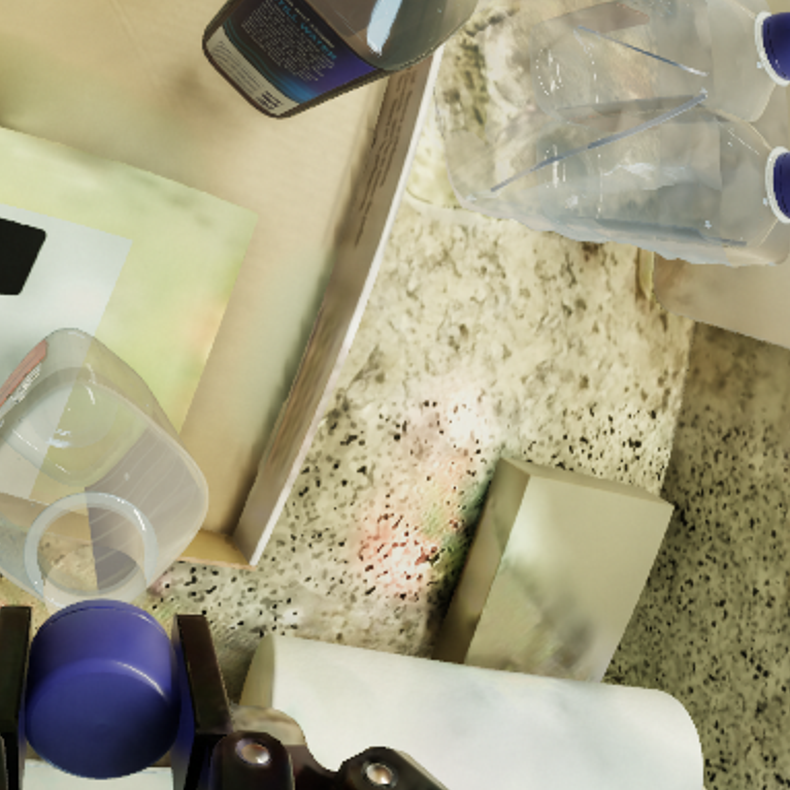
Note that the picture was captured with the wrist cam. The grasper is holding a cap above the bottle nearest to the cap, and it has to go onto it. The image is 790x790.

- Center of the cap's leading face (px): (101,658)
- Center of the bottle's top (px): (95,593)
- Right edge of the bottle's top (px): (147,586)
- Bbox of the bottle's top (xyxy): [44, 546, 147, 635]
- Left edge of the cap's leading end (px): (30,663)
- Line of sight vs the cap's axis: 35 deg
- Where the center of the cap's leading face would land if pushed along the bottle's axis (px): (95,613)
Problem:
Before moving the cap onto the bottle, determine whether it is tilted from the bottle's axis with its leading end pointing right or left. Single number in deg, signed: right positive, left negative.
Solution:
4
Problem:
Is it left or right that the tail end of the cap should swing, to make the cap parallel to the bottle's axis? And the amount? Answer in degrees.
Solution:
4 deg right
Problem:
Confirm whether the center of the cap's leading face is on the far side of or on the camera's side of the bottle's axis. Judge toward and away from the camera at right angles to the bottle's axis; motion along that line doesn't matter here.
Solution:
Far side
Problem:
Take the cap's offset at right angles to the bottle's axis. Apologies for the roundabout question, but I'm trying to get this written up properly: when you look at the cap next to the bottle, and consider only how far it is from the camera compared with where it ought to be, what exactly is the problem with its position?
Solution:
It's too far from the camera
